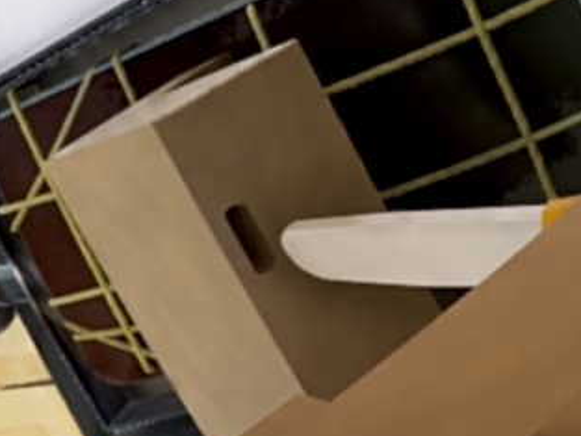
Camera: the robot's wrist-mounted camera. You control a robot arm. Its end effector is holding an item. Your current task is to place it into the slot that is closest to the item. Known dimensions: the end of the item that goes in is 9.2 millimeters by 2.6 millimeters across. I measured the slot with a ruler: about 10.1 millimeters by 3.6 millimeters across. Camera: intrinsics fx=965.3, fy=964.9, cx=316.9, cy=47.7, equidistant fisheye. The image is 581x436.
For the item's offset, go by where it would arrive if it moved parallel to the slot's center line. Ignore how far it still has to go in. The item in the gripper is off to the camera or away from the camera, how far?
Away from the camera, 3.1 mm.

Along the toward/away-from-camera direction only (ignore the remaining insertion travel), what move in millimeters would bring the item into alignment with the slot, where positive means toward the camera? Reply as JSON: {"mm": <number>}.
{"mm": 3.1}

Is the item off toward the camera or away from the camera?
away from the camera

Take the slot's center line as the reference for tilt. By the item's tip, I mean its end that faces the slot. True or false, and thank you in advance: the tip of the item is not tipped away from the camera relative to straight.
False

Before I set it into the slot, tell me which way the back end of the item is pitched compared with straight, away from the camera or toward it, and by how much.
Toward the camera by 3°

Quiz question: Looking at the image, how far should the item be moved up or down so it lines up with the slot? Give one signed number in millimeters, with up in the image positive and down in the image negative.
+1.8 mm

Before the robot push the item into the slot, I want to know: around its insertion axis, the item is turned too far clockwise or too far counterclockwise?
Too far counterclockwise
